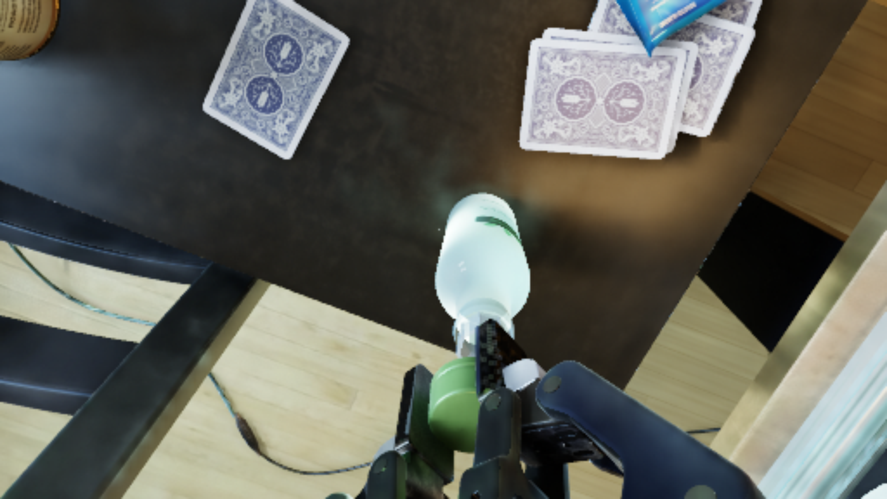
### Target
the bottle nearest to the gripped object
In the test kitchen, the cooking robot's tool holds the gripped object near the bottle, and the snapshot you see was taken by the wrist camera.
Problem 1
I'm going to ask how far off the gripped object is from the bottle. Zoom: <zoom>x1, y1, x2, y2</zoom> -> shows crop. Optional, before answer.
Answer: <zoom>390, 290, 570, 470</zoom>
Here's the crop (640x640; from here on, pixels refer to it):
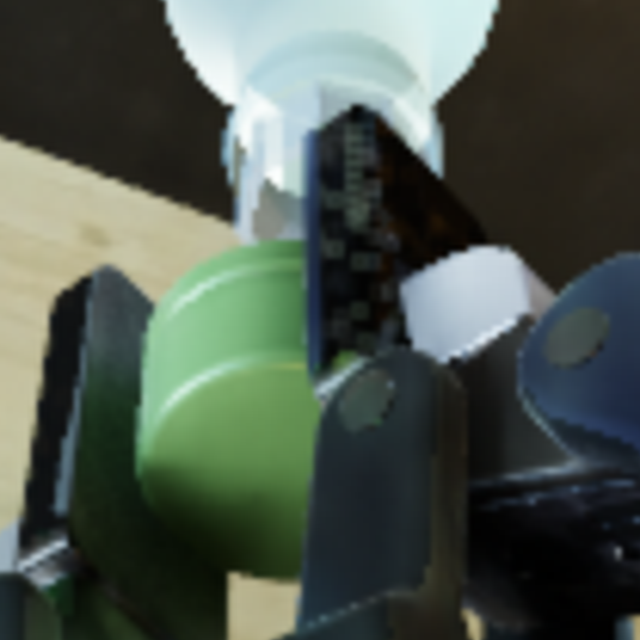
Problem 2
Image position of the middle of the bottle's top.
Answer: (335, 219)
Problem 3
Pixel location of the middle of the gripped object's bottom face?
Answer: (289, 354)
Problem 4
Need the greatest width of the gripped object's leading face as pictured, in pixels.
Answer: 288
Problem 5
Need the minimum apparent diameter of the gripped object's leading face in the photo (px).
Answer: 224
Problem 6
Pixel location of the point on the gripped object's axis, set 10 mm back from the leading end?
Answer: (289, 429)
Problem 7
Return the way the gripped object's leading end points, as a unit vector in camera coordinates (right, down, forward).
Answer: [0.04, -0.45, 0.89]
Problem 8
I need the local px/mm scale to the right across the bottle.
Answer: 9.0
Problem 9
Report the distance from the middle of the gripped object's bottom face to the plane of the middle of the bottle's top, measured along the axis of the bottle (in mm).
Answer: 33.3
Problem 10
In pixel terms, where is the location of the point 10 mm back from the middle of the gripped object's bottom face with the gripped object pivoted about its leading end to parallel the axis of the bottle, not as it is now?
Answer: (288, 419)
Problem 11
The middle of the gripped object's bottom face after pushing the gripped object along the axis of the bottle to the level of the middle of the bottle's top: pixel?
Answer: (292, 177)
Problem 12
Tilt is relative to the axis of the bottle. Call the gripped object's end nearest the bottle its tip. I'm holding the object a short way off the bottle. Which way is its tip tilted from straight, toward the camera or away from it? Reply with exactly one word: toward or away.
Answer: toward
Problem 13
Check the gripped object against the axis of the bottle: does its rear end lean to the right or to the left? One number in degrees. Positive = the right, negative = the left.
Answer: 1
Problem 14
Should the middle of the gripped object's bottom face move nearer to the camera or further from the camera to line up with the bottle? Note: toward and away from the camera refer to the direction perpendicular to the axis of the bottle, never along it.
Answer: Further
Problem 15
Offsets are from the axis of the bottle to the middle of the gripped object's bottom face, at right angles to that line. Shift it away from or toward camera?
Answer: Away
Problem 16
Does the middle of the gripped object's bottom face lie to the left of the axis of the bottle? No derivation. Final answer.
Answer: Yes
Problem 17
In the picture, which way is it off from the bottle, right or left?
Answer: left
